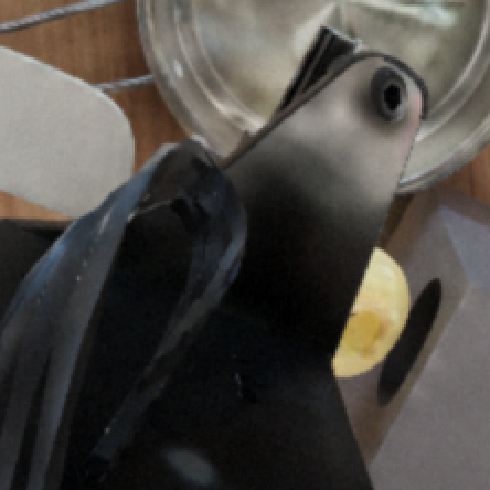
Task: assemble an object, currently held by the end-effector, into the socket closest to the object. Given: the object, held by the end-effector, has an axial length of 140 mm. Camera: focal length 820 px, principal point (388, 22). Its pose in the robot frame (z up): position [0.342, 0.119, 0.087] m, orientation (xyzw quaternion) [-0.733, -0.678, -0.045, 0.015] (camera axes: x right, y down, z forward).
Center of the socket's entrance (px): (408, 341)
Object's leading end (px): (397, 332)
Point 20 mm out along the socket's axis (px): (320, 298)
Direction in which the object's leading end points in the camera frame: [0.85, 0.49, 0.21]
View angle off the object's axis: 68°
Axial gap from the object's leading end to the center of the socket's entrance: 3.0 mm
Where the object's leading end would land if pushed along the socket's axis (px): (410, 338)
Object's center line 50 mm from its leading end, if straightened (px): (172, 221)
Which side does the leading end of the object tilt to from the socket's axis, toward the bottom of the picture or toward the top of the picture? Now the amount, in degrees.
Up, 1°
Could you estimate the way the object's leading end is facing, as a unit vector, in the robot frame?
[0.56, 0.82, -0.12]
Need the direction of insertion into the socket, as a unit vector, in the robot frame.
[0.54, 0.84, 0.00]
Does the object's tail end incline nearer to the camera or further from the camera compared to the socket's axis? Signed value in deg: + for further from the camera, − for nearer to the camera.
-7
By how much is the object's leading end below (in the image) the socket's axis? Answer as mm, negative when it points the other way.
-0.6
